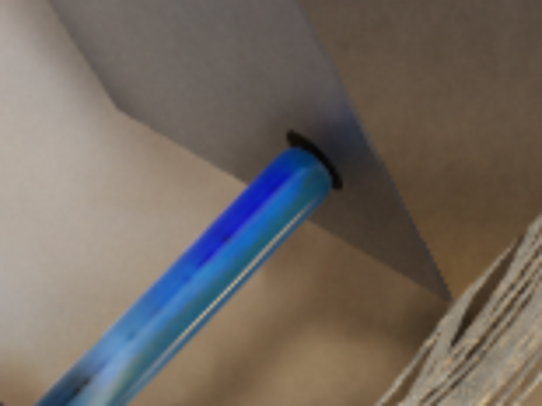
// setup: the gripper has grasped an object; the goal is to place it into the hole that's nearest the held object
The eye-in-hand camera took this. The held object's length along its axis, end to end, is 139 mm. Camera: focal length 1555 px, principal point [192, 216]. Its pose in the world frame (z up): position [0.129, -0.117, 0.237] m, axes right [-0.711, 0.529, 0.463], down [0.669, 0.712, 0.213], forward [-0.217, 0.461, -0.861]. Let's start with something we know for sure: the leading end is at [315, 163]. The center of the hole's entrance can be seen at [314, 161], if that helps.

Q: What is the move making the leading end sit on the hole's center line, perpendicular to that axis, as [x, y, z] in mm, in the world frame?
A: [0.0, 1.8, -3.8]

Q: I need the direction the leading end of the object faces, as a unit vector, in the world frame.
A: [-1.00, -0.03, -0.02]

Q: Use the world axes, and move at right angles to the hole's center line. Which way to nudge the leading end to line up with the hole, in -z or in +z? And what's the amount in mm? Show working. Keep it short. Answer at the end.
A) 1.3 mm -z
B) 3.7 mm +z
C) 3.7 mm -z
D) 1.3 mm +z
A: Move down in the image ≈ -0.3 mm, along [0.00, 0.87, 0.50]
Move away from the camera ≈ 4.1 mm, along [0.00, 0.50, -0.87]
z: -0.3 × 0.5 + 4.1 × -0.87 = -3.7 mm
So: C

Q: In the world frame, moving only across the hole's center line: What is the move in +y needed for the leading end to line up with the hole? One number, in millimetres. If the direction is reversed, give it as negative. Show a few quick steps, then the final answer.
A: Move down in the image ≈ -0.3 mm, along [0.00, 0.87, 0.50]
Move away from the camera ≈ 4.1 mm, along [0.00, 0.50, -0.87]
y: -0.3 × 0.87 + 4.1 × 0.5 = 1.8 mm
So: 1.8

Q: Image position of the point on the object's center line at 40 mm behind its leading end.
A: [115, 367]

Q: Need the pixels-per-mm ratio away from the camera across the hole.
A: 2.1

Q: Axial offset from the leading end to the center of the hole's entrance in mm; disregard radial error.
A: 1.4 mm

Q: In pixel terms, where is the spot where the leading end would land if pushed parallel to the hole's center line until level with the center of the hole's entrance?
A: [322, 156]

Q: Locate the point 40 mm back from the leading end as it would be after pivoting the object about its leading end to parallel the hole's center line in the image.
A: [108, 361]
